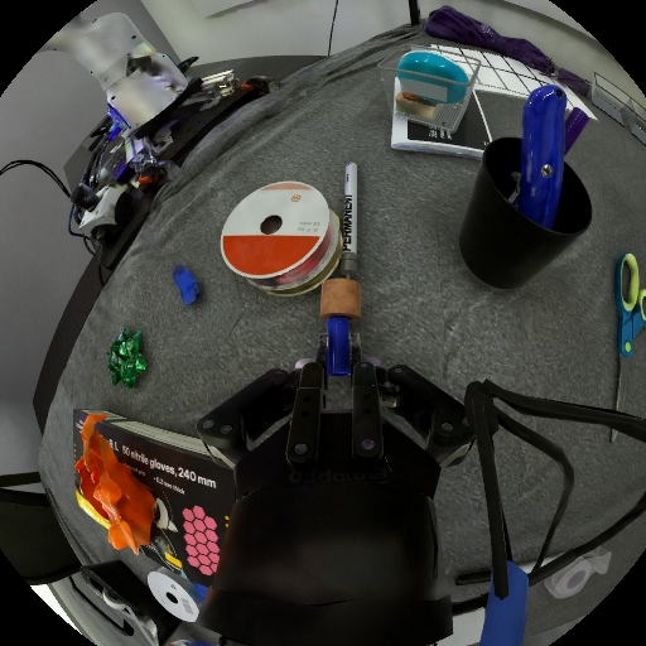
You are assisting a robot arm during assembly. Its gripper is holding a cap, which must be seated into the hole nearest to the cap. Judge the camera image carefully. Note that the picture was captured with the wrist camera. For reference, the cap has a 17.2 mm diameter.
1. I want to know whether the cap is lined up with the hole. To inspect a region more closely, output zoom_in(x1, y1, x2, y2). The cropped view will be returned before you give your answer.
zoom_in(290, 270, 420, 400)
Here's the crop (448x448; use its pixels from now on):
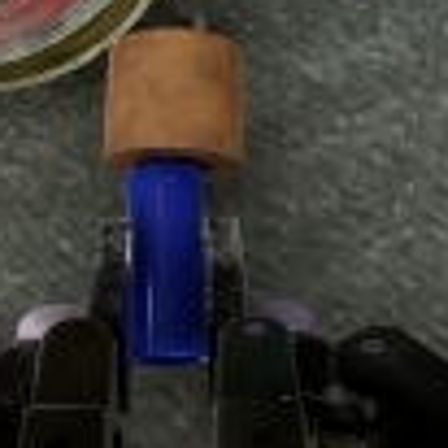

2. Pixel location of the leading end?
(163, 175)

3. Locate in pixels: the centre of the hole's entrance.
(173, 166)

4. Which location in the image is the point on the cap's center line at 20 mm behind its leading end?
(167, 265)

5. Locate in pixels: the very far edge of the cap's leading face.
(163, 188)

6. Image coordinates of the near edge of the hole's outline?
(174, 155)

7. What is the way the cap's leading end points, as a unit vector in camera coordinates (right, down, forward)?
[-0.02, -0.94, 0.33]

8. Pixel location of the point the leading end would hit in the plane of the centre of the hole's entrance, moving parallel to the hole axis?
(164, 168)

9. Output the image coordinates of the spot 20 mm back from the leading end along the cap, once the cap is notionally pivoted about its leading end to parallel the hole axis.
(160, 266)

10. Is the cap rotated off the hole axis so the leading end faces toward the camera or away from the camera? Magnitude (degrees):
5° away

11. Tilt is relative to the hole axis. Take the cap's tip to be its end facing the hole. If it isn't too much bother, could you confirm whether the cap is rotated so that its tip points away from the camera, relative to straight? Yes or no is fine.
Yes

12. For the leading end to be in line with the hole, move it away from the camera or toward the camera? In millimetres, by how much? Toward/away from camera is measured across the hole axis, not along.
Unclear from this view: somewhere between 15.0 mm toward and 0.0 mm. A closer look or another angle would help.

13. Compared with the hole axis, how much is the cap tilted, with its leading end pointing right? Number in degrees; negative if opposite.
-4

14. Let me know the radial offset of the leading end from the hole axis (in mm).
2.8
